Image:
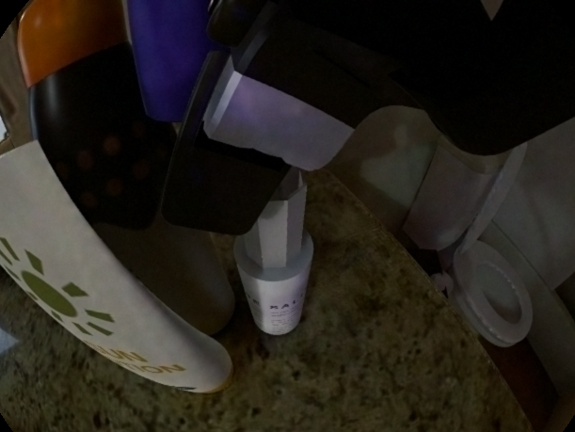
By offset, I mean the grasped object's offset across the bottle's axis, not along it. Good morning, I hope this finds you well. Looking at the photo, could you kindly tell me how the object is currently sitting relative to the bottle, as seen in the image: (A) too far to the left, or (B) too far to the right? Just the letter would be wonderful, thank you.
A

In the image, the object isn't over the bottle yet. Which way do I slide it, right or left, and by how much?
Right, 13 mm

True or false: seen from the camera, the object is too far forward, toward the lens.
True

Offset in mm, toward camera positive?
1 mm

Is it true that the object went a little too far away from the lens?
No
